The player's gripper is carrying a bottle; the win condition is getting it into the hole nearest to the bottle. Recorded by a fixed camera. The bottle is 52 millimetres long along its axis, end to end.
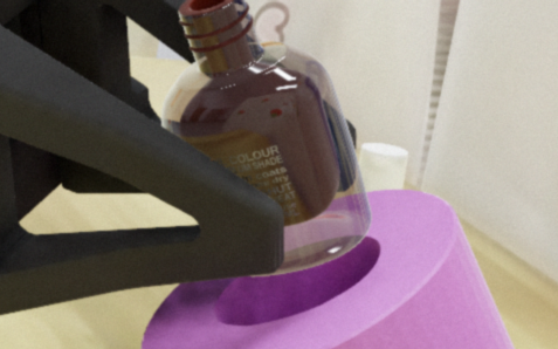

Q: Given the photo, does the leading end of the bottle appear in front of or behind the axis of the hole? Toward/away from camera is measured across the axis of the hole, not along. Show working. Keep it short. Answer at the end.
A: Leading end at (296, 242), hole at (296, 279)
Gap along the axis ≈ 8.3 mm
Pushed straight in, it lands at (313, 278)
Its miss has a component of 5.9 px toward the viewer
Scale that way ≈ 2.02 px/mm
Offset = 5.9 / 2.02 = 2.9 mm
Answer: In front

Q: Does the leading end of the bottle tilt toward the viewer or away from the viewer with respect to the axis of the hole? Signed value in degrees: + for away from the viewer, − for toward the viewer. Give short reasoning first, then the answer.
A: Leading end at (296, 242)
50 mm back along its center line: (213, 11)
If it were straight, that would be at (188, 16)
The difference has a component of 4.9 px toward the viewer
At about 1.43 px/mm, that's 4.9 / 1.43 = 3.4 mm
Its back end leans asin(3.4 / 50) = 4° that way, so its leading end points away from the viewer
Answer: +4

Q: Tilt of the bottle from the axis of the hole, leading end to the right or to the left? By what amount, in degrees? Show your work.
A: Leading end at (296, 242)
50 mm back along its center line: (213, 11)
If it were straight, that would be at (188, 16)
The difference has a component of 24.1 px to the right
At about 5.44 px/mm, that's 24.1 / 5.44 = 4.4 mm
Its back end leans asin(4.4 / 50) = 5° that way, so its leading end points to the left
Answer: Left, 5°

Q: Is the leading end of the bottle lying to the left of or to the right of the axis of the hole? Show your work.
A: Leading end at (296, 242), hole at (296, 279)
Gap along the axis ≈ 8.3 mm
Pushed straight in, it lands at (313, 278)
Its miss has a component of 15.4 px to the right
Scale that way ≈ 5.08 px/mm
Offset = 15.4 / 5.08 = 3.0 mm
Answer: Right

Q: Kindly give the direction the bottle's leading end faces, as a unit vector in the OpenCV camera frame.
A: [0.29, 0.85, 0.45]

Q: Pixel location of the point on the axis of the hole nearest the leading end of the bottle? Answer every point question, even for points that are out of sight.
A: (279, 244)
